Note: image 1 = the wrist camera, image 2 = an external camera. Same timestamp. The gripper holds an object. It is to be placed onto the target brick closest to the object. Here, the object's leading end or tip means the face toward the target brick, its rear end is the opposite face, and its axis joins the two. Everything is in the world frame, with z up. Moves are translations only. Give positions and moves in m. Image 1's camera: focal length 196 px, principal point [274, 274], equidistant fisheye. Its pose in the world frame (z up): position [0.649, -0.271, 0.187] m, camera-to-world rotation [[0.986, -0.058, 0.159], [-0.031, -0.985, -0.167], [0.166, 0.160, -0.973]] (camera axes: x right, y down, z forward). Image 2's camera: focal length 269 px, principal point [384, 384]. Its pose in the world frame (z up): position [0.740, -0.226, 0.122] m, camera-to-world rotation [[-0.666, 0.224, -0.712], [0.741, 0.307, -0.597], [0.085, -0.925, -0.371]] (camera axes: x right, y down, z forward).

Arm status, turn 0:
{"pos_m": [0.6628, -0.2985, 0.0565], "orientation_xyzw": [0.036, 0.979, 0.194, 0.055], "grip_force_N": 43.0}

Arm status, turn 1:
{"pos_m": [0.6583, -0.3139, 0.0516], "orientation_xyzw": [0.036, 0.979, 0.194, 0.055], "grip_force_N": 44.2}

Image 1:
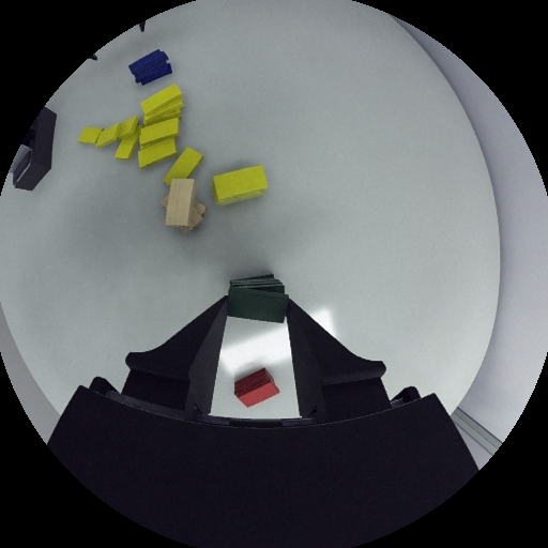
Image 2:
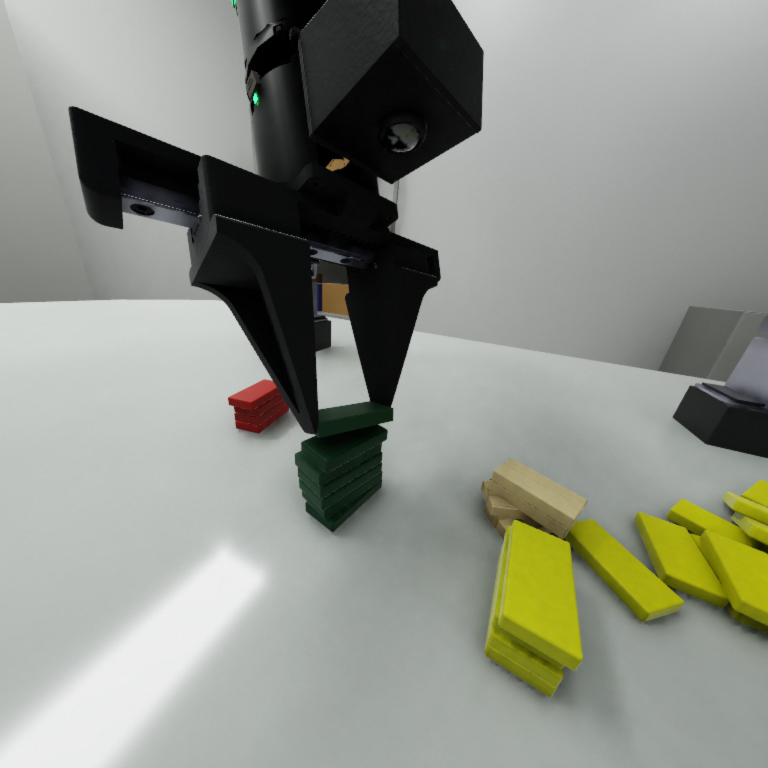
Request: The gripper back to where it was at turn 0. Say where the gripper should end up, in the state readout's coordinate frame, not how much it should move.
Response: [0.6628, -0.2985, 0.0565]
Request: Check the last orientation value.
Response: [0.036, 0.979, 0.194, 0.055]
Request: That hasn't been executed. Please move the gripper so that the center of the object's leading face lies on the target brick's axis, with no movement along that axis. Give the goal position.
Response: [0.6587, -0.3144, 0.0516]
